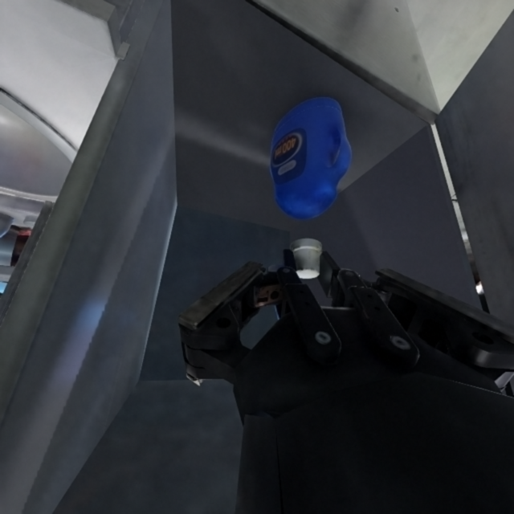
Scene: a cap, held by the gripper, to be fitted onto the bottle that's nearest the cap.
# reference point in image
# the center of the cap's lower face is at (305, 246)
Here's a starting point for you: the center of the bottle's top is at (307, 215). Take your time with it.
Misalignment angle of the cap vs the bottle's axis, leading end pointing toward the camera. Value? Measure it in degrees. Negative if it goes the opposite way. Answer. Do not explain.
-7.5
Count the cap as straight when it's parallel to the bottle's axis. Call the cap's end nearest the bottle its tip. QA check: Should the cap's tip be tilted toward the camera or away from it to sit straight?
The tip should be tilted 7.5° toward the camera.
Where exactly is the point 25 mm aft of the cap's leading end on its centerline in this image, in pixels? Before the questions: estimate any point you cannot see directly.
(306, 274)
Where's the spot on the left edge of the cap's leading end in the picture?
(289, 246)
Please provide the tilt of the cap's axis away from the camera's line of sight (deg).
61.2 degrees
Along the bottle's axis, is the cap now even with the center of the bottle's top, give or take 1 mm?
no
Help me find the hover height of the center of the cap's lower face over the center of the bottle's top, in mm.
28.3 mm
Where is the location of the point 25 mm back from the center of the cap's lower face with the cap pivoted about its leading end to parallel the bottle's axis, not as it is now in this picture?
(306, 275)
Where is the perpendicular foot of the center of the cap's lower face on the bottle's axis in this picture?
(308, 246)
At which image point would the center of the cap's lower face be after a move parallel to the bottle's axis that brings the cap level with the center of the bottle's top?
(304, 215)
